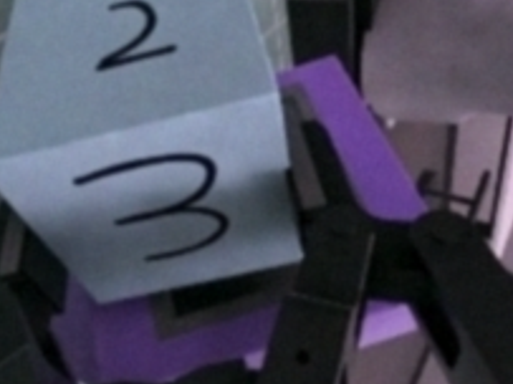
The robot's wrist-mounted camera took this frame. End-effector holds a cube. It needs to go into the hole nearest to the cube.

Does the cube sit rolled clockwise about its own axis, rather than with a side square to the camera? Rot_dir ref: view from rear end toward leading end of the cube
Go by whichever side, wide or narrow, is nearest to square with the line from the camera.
yes

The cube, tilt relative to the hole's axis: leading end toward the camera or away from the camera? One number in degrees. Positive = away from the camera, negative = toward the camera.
-6

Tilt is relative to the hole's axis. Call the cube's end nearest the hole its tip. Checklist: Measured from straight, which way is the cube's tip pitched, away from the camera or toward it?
The tip is pitched 6° toward the camera.

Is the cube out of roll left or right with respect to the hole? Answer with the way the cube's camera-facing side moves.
left

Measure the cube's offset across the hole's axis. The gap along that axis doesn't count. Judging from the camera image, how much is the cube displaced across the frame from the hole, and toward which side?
17 mm toward the left

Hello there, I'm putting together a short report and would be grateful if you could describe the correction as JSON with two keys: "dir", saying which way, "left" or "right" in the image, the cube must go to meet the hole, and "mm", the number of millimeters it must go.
{"dir": "right", "mm": 17}

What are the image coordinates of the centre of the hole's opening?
[238, 195]

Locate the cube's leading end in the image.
[188, 194]

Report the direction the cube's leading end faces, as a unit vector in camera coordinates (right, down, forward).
[0.21, 0.60, 0.77]

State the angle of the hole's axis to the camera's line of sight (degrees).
32°

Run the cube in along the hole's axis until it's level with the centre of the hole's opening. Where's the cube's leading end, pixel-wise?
[191, 203]

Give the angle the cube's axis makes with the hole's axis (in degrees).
6°
